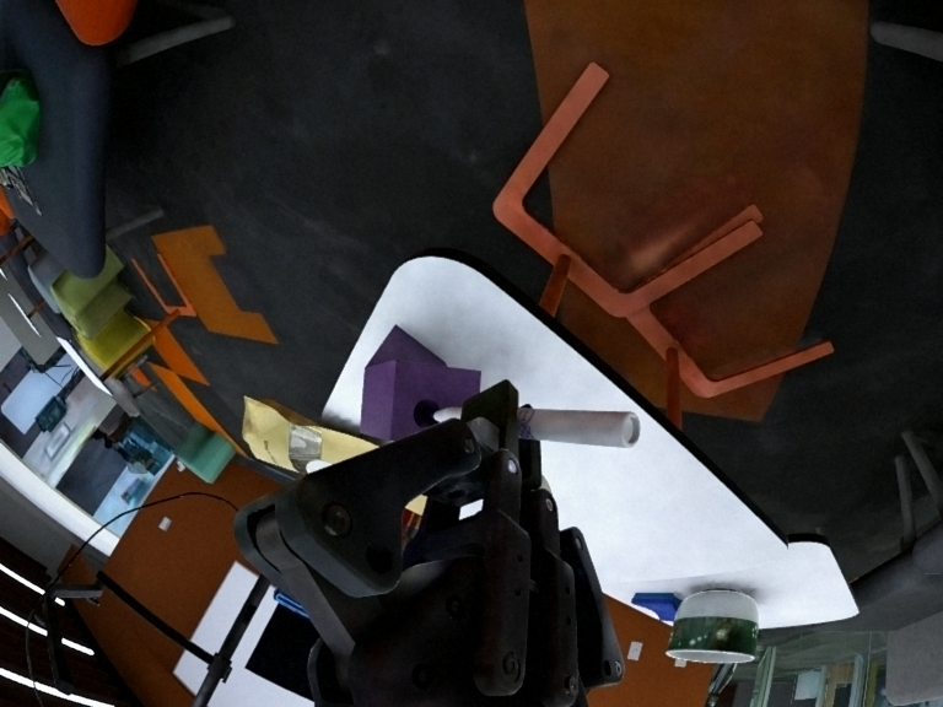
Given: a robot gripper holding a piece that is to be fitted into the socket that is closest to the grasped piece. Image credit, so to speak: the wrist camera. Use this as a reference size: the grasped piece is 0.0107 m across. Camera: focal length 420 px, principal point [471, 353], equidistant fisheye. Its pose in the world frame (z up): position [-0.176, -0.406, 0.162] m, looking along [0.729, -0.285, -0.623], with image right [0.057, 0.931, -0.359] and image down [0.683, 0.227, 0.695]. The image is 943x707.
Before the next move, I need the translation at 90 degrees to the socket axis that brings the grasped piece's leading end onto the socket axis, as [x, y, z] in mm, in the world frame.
[-0.1, 0.0, -0.3]
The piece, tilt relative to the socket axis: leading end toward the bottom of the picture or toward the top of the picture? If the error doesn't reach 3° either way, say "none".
none
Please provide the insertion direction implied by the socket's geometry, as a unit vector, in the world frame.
[0.67, -0.69, -0.28]
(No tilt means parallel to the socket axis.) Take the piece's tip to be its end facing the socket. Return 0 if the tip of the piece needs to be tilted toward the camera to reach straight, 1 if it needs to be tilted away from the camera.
1
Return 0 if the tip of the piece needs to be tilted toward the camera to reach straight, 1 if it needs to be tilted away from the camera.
1
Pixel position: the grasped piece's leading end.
[429, 414]
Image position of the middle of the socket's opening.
[427, 414]
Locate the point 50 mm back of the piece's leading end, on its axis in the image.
[497, 421]
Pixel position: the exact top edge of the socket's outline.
[428, 399]
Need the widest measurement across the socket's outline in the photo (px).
30 px
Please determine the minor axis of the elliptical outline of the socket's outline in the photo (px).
27 px
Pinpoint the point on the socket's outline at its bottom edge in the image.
[426, 429]
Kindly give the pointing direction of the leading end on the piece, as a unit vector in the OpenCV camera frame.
[-0.59, 0.07, 0.80]
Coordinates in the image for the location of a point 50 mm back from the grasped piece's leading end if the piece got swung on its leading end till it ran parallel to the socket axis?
[486, 418]
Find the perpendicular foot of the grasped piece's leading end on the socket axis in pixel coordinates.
[429, 414]
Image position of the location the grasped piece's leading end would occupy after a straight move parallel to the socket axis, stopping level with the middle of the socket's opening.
[427, 414]
